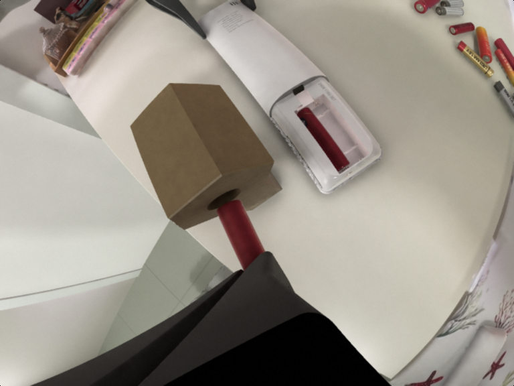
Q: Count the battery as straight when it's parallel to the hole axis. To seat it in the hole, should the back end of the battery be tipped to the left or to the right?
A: right
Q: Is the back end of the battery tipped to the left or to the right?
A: left
